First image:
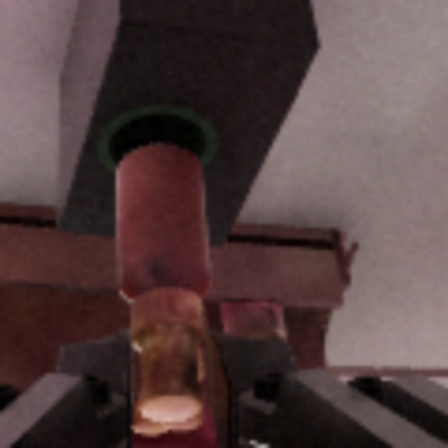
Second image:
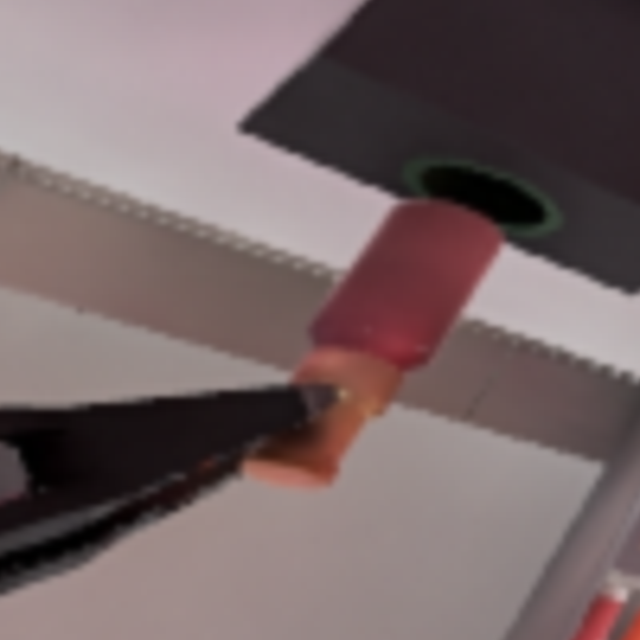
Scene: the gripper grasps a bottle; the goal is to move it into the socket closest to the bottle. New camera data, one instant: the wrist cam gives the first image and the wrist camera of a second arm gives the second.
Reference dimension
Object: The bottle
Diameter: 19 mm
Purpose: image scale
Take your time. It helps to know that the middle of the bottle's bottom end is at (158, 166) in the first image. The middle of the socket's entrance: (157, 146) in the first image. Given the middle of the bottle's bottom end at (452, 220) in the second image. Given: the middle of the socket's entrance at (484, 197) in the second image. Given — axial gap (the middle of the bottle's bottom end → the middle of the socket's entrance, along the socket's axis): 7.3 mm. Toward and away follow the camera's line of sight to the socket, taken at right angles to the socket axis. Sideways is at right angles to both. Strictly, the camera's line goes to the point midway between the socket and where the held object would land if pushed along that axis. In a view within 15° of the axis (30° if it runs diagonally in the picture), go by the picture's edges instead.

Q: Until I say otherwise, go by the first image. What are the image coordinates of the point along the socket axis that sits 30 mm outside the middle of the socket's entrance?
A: (164, 257)
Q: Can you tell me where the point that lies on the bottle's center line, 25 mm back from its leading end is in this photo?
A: (164, 263)
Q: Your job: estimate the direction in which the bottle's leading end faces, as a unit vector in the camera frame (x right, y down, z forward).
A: [-0.04, -0.78, 0.62]
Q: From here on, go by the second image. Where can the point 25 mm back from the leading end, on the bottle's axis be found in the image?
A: (383, 322)
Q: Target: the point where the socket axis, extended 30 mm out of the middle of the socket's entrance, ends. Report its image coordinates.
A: (396, 314)
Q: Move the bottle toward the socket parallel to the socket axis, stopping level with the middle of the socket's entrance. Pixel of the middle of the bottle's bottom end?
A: (472, 193)
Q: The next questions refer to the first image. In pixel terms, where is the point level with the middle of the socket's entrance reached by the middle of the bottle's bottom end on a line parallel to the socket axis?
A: (157, 140)
